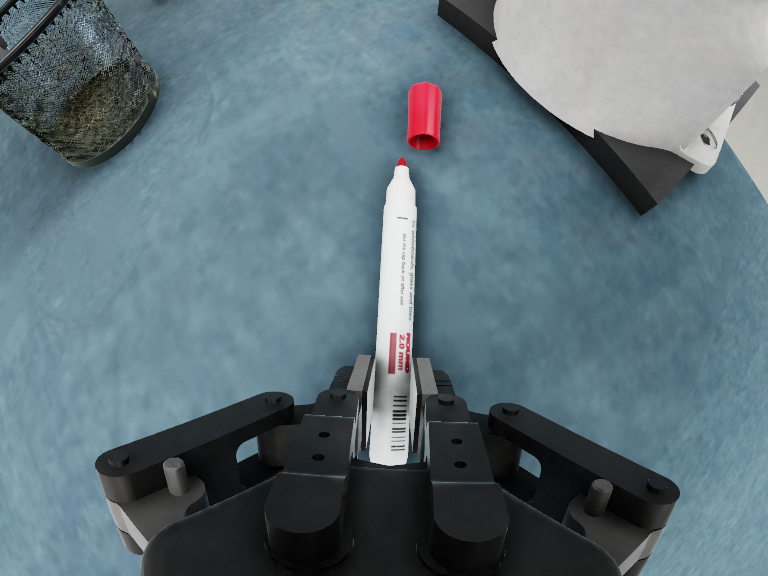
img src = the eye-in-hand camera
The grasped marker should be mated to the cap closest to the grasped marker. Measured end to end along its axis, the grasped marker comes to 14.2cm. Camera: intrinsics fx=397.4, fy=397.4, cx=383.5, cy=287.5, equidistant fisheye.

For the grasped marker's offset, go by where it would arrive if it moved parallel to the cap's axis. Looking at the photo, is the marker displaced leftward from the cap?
Yes
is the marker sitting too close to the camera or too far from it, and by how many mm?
too far from the camera, 2 mm
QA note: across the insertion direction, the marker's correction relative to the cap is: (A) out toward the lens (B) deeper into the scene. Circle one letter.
A
